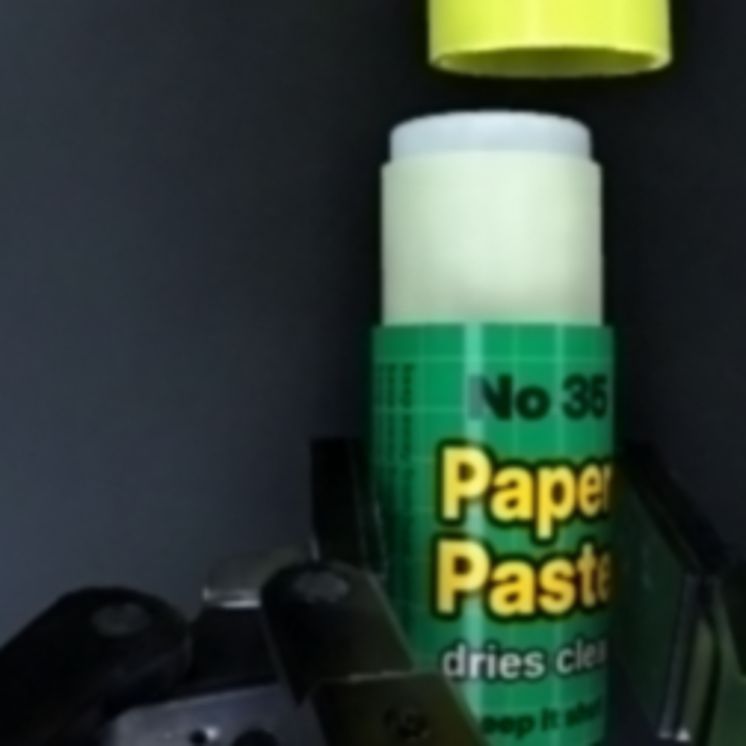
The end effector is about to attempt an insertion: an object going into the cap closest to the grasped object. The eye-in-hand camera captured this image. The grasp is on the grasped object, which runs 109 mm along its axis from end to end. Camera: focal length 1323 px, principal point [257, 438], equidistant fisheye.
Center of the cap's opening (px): [550, 62]
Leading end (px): [490, 129]
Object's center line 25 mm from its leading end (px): [492, 330]
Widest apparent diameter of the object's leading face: 199 px
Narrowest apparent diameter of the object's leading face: 36 px
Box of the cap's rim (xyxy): [440, 45, 660, 76]
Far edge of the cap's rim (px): [548, 76]
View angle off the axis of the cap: 82.0°
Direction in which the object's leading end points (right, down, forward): [0.00, -1.00, -0.05]
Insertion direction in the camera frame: [-0.02, -0.99, -0.14]
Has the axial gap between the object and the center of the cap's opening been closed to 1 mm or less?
No
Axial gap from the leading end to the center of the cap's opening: 8.7 mm
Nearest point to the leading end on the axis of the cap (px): [551, 130]
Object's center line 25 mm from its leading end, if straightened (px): [492, 330]
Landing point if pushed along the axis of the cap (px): [488, 60]
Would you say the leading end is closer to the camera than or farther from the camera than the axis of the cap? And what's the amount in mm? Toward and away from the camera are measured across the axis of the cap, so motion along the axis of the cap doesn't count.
Hard to tell from this view: probably between 7.0 mm closer and 5.0 mm farther. A closer look or another angle would help.
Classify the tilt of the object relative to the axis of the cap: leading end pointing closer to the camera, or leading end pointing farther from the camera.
Farther
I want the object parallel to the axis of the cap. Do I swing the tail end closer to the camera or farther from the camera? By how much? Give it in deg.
5.4° farther
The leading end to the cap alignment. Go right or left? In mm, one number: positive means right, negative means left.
7.7
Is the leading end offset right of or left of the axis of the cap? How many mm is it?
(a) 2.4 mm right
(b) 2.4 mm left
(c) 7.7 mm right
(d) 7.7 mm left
d
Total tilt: 5.4°
